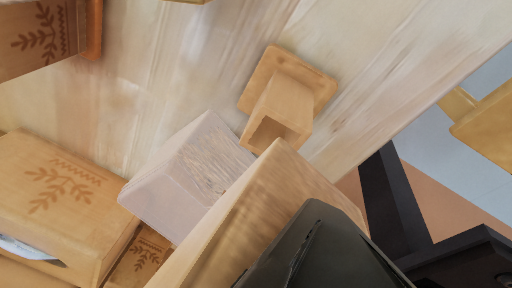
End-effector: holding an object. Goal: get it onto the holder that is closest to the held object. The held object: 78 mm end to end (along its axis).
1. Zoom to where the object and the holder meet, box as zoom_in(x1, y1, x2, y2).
zoom_in(170, 50, 390, 270)
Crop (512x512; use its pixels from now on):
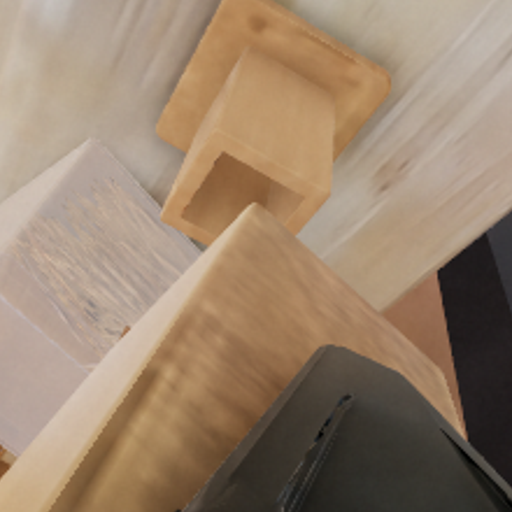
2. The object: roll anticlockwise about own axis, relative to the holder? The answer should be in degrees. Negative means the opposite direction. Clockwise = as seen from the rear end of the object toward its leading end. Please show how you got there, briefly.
Across its leading end, its midline runs from (175, 281) to (352, 444)
Matched to the holder, that would run from (165, 293) to (364, 433)
So it's rolled about 8° clockwise
=> -8
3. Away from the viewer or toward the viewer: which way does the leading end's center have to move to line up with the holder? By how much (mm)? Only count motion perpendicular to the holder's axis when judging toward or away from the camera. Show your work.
Leading end at (263, 363), holder at (240, 208)
Gap along the axis ≈ 43.0 mm
Pushed straight on, it lands at (284, 219)
Its miss has a component of 2.2 px away from the viewer
Scale that way ≈ 3.38 px/mm
Offset = 2.2 / 3.38 = 0.7 mm
=> 0.7 mm toward
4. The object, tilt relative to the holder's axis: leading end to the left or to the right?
right
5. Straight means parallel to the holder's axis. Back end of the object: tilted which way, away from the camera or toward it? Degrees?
Toward the camera, 22°
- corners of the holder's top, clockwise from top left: (214, 125), (334, 194), (261, 277), (155, 220)
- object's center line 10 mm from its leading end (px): (255, 392)
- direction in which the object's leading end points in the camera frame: [0.23, -0.24, 0.94]
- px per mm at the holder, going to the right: 4.2
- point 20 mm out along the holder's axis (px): (225, 263)
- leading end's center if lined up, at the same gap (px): (204, 347)
